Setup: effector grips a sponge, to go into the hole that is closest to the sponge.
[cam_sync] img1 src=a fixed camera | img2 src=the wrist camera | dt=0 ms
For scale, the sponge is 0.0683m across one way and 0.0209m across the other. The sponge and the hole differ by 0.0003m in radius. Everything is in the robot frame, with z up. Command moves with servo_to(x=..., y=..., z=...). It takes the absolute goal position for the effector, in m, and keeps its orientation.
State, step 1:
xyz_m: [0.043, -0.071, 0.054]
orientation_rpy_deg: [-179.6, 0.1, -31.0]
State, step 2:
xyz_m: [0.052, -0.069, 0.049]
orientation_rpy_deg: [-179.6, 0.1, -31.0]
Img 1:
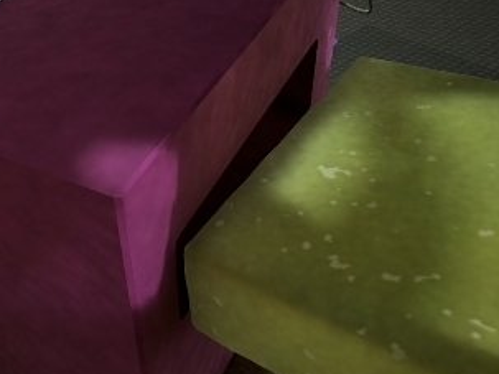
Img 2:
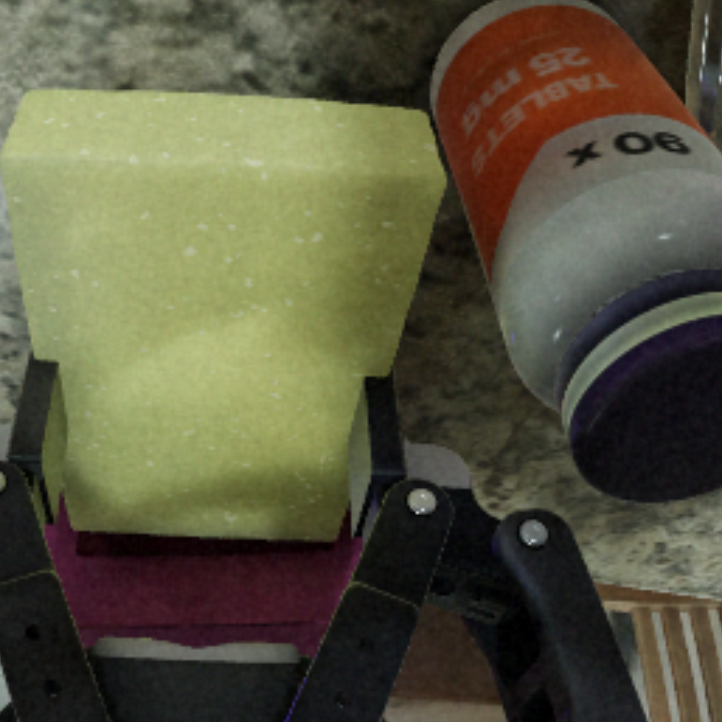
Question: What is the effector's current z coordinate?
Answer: 0.049
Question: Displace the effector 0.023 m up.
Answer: servo_to(x=0.052, y=-0.069, z=0.072)
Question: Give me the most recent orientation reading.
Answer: [-179.6, 0.1, -31.0]
